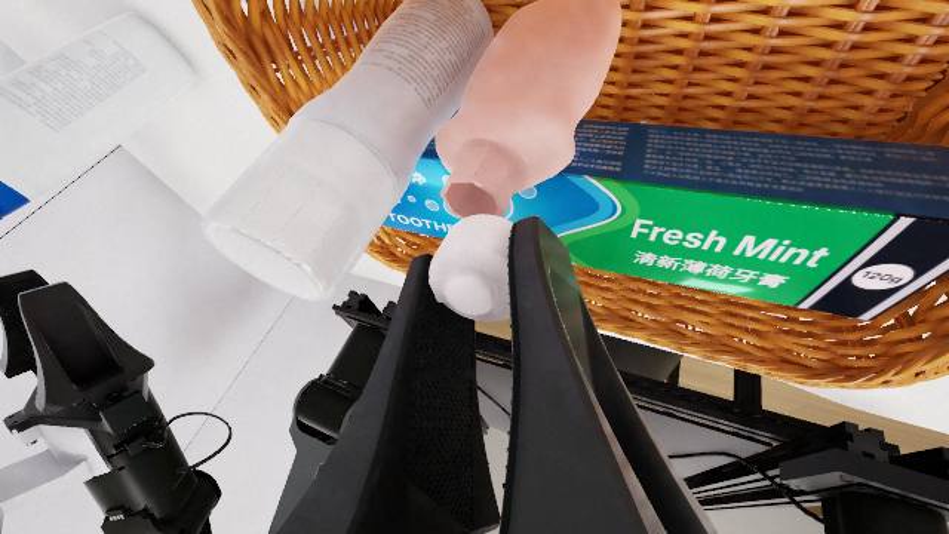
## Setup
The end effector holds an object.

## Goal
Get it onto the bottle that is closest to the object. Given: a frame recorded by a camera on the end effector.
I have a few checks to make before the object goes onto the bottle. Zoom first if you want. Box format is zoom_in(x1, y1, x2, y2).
zoom_in(400, 130, 620, 350)
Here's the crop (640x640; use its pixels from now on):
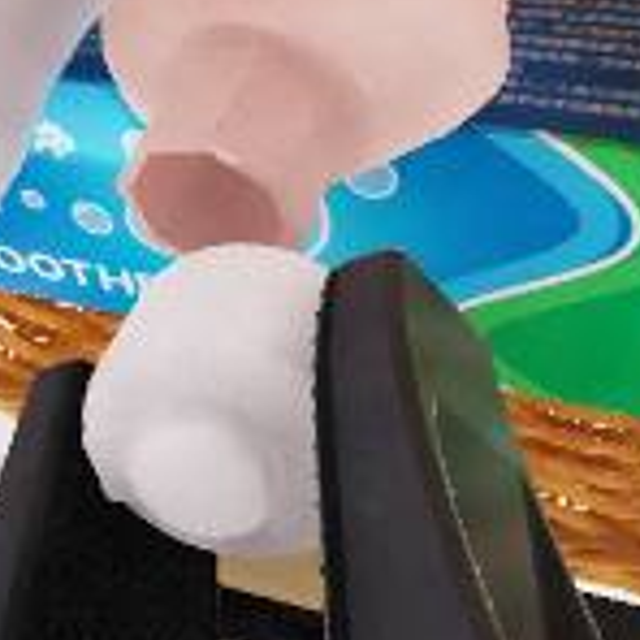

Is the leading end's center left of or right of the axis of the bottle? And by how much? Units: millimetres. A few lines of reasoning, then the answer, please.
Leading end at (262, 357), bottle at (209, 213)
Gap along the axis ≈ 13.3 mm
Pushed straight on, it lands at (306, 254)
Its miss has a component of 105.3 px right
Scale that way ≈ 9.94 px/mm
Offset = 105.3 / 9.94 = 10.6 mm
So: Right, 10.6 mm

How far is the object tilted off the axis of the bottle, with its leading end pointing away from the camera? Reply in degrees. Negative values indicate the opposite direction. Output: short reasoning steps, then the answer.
If it were straight, the object would be seen about 58° from end-on
It's seen about 39° from end-on
Its back end leans 58 - 39 = 19° towards the camera, so its leading end points away from the camera
So: 19

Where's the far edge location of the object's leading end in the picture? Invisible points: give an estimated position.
(216, 443)

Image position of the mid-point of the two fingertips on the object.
(247, 353)

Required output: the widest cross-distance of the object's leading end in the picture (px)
269 px

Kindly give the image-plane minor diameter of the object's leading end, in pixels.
211 px

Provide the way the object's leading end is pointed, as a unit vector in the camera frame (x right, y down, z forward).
[0.27, -0.60, 0.75]

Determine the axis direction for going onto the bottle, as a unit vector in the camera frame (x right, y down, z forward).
[0.36, -0.80, 0.48]

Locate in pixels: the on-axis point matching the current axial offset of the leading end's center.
(158, 313)
